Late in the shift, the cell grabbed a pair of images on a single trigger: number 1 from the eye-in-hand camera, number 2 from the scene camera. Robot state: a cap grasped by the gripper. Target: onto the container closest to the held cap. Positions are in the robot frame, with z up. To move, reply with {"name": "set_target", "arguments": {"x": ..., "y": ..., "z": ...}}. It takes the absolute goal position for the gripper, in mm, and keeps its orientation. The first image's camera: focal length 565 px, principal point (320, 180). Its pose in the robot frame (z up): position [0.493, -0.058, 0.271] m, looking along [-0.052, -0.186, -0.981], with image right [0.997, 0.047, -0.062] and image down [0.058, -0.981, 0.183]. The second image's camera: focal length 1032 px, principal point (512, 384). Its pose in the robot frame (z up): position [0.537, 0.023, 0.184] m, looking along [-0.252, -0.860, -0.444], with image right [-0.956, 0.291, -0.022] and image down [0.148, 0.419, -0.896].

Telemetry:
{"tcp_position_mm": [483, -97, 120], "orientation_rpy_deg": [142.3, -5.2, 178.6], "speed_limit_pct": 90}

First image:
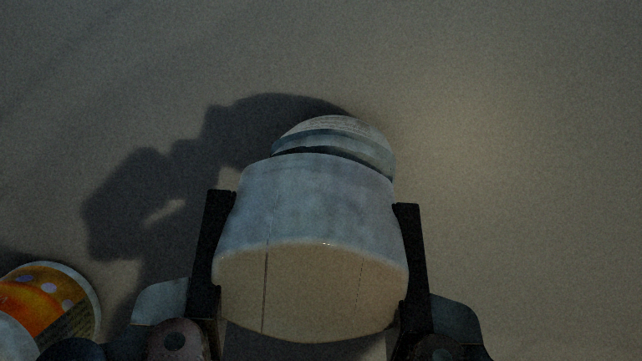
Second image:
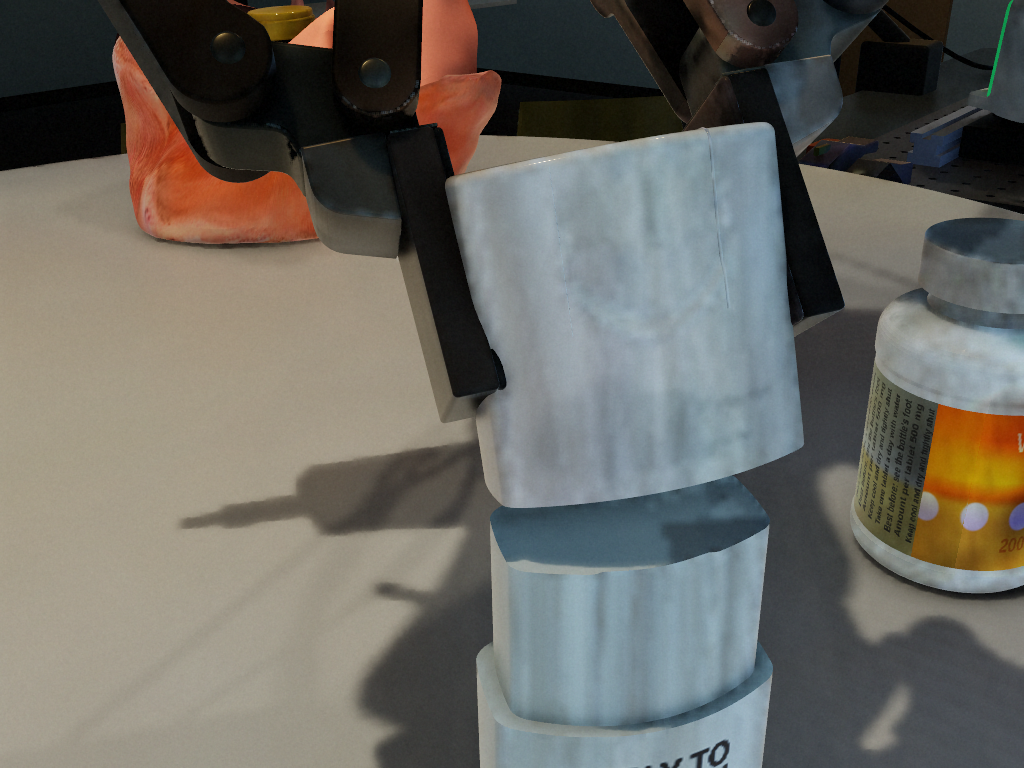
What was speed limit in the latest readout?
90%
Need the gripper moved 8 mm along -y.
{"name": "set_target", "arguments": {"x": 483, "y": -105, "z": 120}}
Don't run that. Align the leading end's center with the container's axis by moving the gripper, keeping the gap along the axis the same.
{"name": "set_target", "arguments": {"x": 486, "y": -94, "z": 120}}
